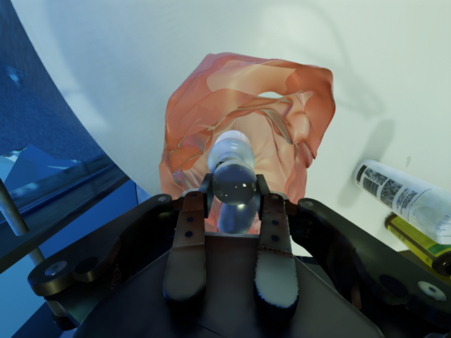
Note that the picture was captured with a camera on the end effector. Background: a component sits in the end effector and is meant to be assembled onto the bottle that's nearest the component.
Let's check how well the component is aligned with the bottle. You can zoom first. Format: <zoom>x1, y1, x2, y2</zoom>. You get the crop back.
<zoom>190, 130, 290, 230</zoom>
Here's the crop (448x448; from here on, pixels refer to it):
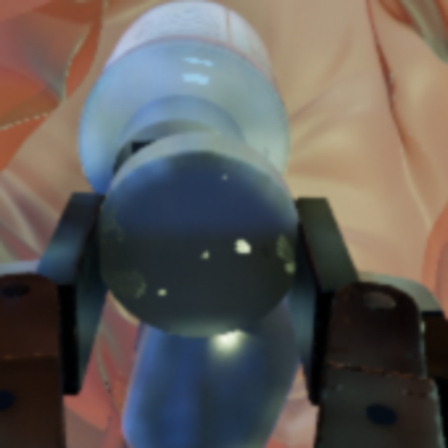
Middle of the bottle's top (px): (178, 183)
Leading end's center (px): (198, 225)
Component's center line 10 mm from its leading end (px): (197, 247)
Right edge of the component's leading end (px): (295, 233)
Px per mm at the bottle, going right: 4.3
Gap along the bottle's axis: 20.3 mm
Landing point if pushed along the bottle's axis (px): (199, 184)
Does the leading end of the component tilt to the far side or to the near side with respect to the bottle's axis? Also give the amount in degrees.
Far side, 3°
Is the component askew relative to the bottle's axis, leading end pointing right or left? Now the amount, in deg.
0°
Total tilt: 3°
